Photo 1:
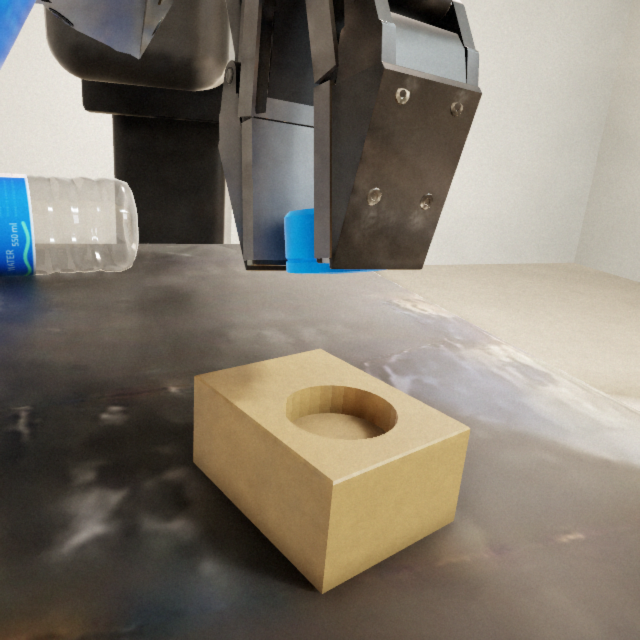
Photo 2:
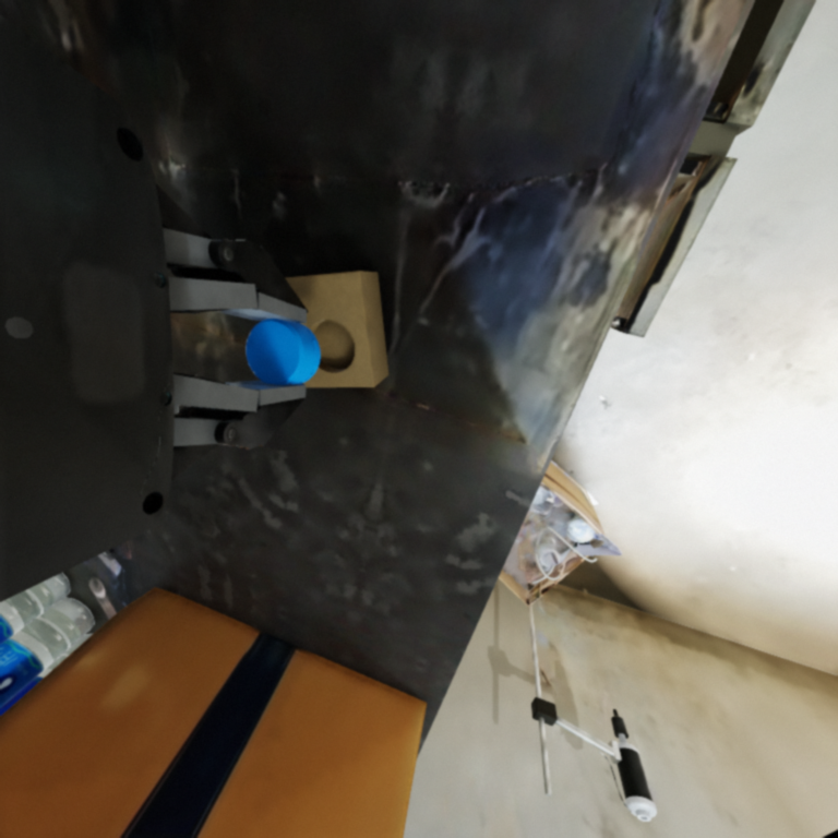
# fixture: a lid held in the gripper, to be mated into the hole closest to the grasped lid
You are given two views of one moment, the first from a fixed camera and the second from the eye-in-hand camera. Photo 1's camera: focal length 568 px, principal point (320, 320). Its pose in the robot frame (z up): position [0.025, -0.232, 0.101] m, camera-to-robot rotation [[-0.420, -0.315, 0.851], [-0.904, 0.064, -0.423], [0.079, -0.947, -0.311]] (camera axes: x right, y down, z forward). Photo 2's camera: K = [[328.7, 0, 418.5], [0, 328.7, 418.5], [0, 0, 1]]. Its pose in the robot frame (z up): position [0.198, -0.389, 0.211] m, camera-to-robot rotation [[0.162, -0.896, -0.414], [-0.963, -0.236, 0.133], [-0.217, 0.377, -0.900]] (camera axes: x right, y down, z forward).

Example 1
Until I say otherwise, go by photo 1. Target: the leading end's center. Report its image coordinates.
(344, 270)
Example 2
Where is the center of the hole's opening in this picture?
(340, 409)
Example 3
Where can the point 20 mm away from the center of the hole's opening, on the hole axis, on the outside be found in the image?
(347, 341)
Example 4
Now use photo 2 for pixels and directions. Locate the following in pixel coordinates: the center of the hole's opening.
(330, 347)
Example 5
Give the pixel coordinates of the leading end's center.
(293, 353)
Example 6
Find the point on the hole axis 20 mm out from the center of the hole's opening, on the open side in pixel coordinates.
(313, 353)
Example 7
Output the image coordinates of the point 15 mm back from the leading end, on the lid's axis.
(273, 352)
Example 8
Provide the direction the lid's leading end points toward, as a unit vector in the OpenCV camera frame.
[0.22, -0.16, 0.96]
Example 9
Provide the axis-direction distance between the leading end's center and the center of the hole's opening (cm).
3.83 cm
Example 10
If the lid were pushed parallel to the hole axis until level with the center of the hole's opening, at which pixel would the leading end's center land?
(329, 340)
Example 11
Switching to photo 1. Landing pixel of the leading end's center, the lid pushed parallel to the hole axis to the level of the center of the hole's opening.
(332, 404)
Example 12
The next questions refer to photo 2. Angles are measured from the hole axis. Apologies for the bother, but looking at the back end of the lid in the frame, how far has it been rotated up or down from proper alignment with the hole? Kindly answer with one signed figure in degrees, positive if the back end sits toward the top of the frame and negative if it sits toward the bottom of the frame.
+12°
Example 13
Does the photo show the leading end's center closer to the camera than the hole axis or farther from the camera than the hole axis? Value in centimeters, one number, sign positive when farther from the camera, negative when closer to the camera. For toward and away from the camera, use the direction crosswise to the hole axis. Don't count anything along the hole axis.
-0.12
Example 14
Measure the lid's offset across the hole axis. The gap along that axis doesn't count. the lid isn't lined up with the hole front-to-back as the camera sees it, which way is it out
forward, toward the camera
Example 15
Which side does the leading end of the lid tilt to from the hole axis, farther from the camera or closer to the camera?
farther
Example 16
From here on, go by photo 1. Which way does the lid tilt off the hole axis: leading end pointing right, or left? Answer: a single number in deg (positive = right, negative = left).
8
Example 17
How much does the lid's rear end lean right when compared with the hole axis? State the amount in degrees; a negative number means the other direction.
-8
